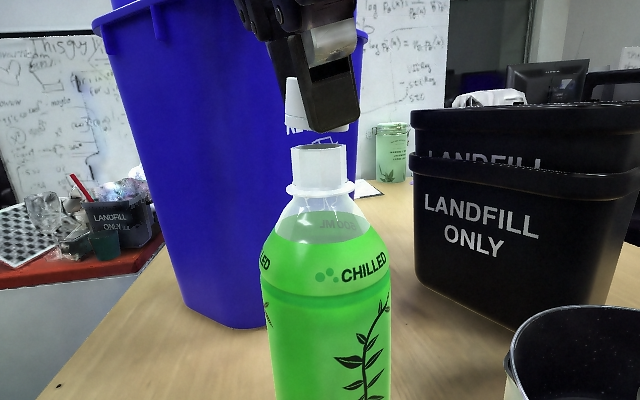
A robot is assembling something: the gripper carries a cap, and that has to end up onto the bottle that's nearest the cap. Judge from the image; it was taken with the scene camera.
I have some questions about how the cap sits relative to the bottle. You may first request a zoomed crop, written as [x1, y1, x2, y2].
[260, 110, 370, 220]
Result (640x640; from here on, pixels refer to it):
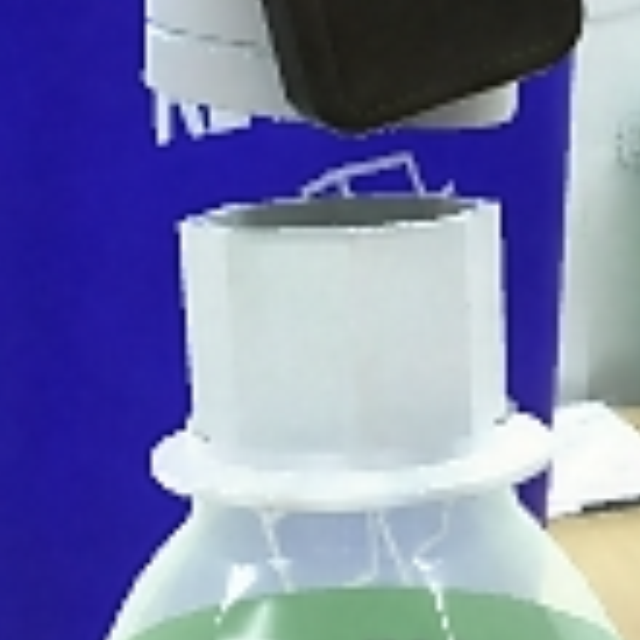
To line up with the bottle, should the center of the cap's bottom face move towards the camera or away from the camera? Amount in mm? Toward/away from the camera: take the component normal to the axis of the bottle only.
Unclear from this view: probably between 17.0 mm towards and 1.0 mm towards. I'd look again from closer, or from another side.
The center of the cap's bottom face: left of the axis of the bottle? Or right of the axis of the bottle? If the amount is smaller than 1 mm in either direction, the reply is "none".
none
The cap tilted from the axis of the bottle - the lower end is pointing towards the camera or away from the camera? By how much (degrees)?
away, 5°
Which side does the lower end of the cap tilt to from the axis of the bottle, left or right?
left
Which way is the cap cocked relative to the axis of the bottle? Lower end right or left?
left
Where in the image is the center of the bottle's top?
(340, 212)
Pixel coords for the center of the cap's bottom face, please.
(329, 98)
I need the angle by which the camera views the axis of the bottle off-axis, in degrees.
83°
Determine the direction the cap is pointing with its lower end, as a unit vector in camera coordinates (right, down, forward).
[-0.08, 0.93, 0.36]
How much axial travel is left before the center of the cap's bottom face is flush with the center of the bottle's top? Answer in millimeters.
8.2 mm
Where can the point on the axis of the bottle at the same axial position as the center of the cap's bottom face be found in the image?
(334, 104)
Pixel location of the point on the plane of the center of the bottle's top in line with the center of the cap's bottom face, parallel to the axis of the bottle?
(335, 201)
